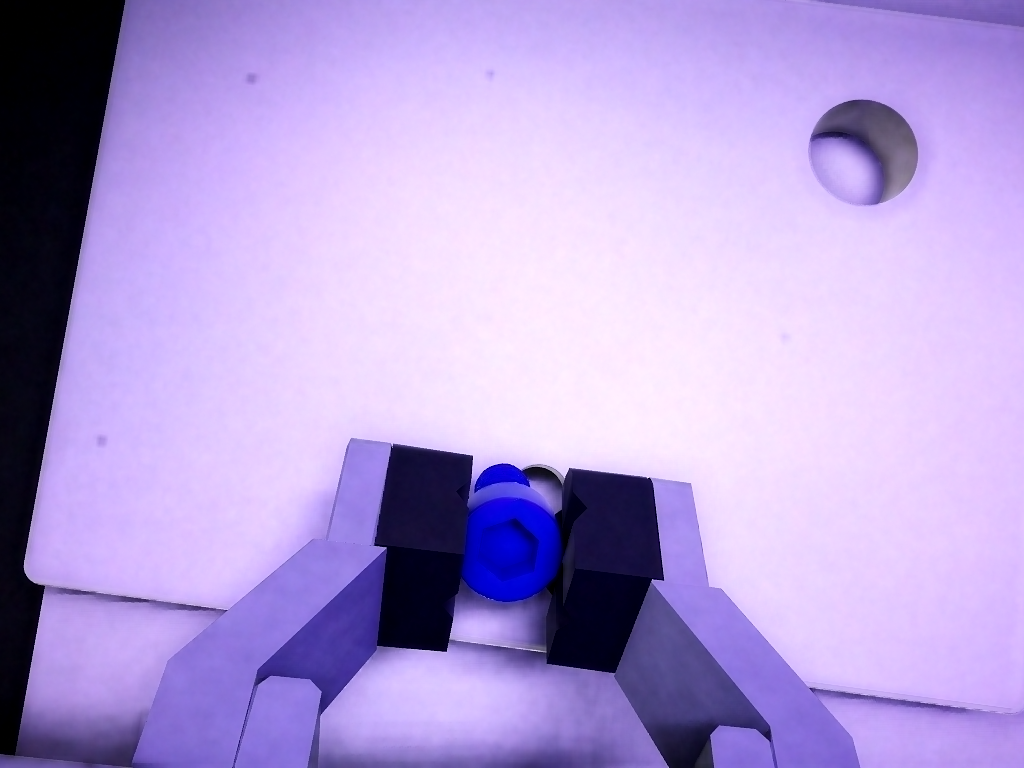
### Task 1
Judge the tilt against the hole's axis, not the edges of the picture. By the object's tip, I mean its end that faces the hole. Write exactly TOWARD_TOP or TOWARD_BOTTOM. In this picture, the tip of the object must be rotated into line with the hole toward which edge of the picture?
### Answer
TOWARD_BOTTOM
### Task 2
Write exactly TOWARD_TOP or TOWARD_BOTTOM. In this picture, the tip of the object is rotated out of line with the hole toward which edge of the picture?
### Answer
TOWARD_TOP
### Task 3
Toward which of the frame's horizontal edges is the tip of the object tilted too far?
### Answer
Toward the top edge
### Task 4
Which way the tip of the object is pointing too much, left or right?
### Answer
It points too much to the left.
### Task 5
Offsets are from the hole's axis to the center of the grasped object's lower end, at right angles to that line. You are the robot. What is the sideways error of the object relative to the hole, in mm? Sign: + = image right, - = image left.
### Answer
-5.4 mm
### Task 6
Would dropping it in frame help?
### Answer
Yes
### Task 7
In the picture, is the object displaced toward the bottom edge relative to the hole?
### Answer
No
